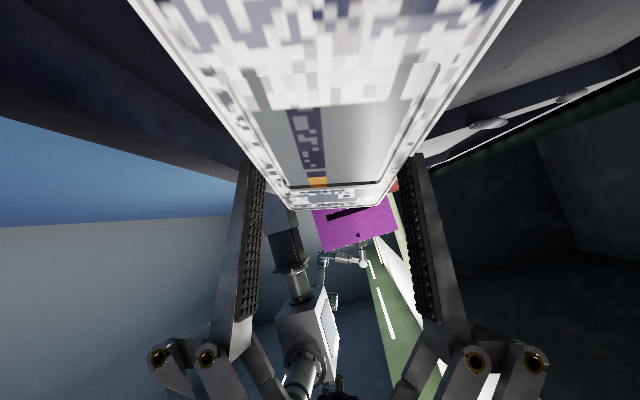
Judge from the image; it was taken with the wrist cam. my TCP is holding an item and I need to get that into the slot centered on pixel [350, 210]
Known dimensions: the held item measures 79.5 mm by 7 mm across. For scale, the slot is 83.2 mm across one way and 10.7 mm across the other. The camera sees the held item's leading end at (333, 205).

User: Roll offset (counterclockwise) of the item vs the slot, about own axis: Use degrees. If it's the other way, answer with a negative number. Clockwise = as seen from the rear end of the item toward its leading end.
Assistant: -14

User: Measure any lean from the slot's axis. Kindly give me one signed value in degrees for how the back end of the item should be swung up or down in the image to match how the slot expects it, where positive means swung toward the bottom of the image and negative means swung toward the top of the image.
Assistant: +15°

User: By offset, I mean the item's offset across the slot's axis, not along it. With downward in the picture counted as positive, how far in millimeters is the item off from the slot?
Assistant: -3.3 mm
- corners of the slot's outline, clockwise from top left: (325, 215), (373, 200), (375, 206), (327, 221)
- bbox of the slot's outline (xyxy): [325, 200, 375, 221]

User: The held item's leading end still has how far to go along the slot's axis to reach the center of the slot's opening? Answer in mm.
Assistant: Hard to tell from nearly end-on: roughly 150 to 185 mm. A look from the side would help.
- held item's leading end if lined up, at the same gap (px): (361, 208)
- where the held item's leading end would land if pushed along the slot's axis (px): (334, 209)
